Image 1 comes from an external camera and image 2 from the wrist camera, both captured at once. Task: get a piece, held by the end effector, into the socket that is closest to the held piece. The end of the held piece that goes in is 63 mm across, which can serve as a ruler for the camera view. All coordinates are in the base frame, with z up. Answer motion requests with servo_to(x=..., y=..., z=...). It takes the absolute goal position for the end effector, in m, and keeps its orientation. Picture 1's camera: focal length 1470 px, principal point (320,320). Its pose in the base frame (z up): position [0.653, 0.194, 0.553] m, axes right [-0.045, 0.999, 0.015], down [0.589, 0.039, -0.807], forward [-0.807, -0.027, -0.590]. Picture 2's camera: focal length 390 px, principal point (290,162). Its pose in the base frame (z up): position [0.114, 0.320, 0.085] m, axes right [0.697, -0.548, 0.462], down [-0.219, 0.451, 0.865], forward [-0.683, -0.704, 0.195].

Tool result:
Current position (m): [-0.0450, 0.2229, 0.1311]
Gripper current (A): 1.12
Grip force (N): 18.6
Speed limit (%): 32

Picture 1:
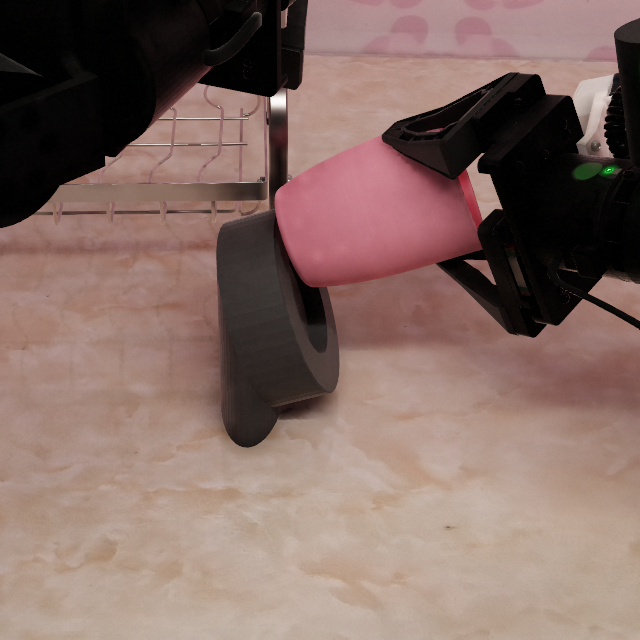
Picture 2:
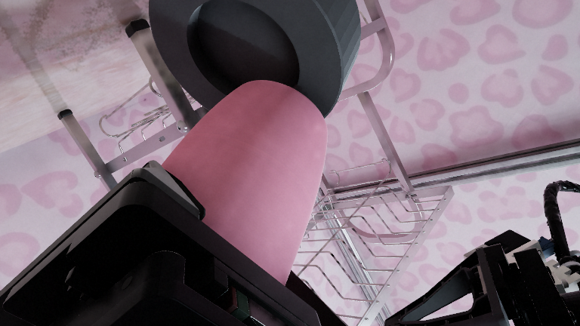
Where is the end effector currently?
[-0.0450, 0.2229, 0.1311]
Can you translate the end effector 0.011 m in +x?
servo_to(x=-0.0340, y=0.2229, z=0.1311)
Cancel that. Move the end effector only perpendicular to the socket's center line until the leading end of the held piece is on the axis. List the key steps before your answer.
Now at [-0.0450, 0.2229, 0.1311]
Move by [0.0039, 0.0135, -0.0365]
x: -0.0450 + 0.0039 = -0.0411
y: 0.2229 + 0.0135 = 0.2364
z: 0.1311 - 0.0365 = 0.0946
Answer: servo_to(x=-0.0411, y=0.2364, z=0.0946)
